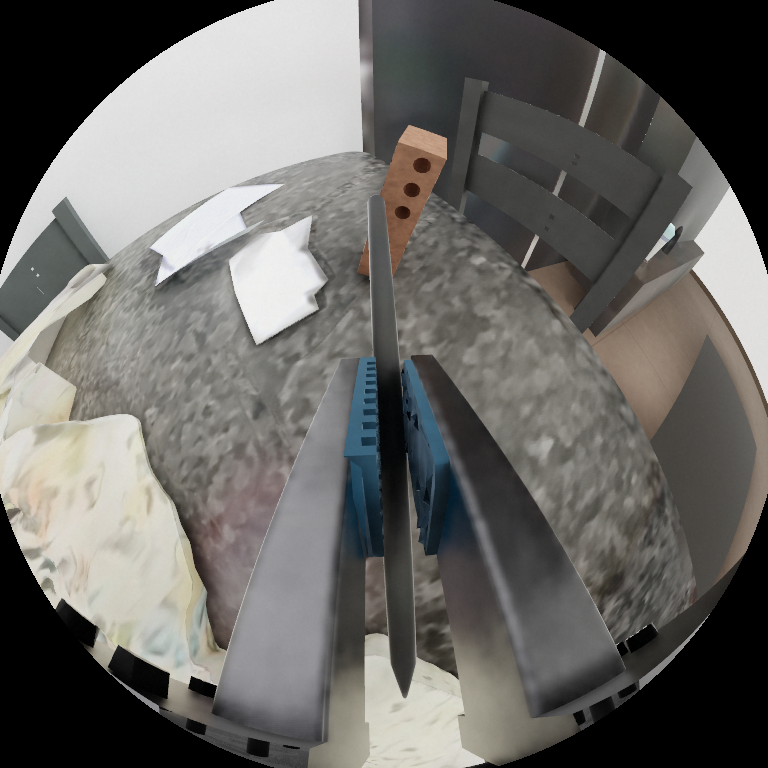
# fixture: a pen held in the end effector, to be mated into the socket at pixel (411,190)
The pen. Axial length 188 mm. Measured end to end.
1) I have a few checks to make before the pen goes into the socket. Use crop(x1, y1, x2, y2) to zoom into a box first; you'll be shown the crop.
crop(340, 150, 440, 250)
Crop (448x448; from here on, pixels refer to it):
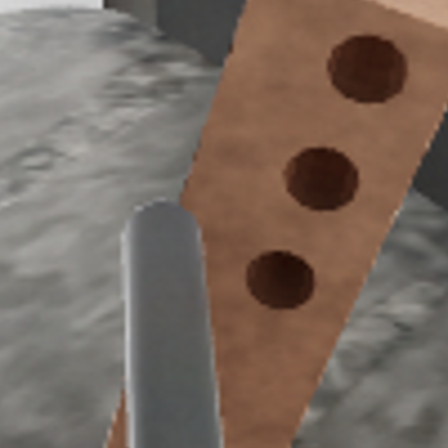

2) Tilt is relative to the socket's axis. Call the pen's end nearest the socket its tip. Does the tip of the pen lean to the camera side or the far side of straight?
It leans to the camera side, by 3°.

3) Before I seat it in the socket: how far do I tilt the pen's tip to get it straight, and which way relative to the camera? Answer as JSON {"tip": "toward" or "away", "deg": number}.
{"tip": "away", "deg": 3}

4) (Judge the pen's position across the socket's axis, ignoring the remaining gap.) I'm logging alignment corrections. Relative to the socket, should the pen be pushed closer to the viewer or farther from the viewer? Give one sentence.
It should be pushed farther from the viewer.

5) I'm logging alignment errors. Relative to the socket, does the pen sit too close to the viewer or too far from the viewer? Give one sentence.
It sits too close to the viewer.

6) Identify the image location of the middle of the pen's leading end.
(161, 222)

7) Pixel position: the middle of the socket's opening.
(321, 179)

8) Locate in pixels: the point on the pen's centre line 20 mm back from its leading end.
(169, 340)

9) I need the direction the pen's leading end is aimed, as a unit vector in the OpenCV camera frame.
[-0.05, -0.95, 0.31]

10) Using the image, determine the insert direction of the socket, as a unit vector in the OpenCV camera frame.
[0.18, -0.89, 0.41]

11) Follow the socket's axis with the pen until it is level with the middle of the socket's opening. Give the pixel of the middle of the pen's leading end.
(209, 123)

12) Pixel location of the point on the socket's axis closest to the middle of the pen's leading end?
(292, 287)
